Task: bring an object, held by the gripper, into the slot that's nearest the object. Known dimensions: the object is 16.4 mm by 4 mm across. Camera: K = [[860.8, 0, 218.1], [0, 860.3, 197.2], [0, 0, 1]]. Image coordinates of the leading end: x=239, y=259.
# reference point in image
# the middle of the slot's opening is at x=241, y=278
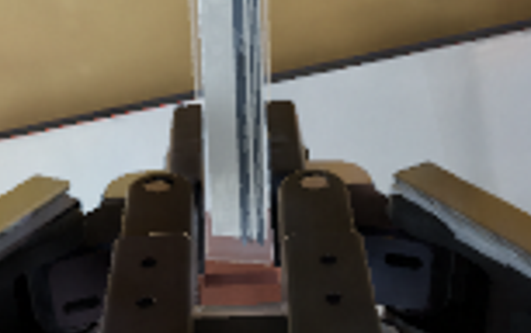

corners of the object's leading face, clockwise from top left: x=208, y=253, x=274, y=257, x=272, y=265, x=204, y=261
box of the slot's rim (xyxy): [203, 271, 280, 286]
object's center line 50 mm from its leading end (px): x=231, y=57
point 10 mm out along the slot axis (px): x=240, y=242
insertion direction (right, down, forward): [0.04, 0.90, 0.44]
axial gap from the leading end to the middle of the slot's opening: 4.2 mm
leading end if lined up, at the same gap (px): x=240, y=263
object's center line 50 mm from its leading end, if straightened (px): x=232, y=58
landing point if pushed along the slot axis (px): x=240, y=274
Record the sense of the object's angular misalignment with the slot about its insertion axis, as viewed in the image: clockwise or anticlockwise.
clockwise
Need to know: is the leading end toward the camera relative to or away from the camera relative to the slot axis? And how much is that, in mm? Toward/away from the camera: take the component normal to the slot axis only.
away, 2.1 mm
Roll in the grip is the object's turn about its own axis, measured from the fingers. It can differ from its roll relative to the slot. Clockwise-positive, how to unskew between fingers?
-12.1°
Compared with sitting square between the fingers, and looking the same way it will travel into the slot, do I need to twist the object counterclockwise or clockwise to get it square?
counterclockwise
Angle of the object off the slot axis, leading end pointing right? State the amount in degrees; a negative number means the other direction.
0.4
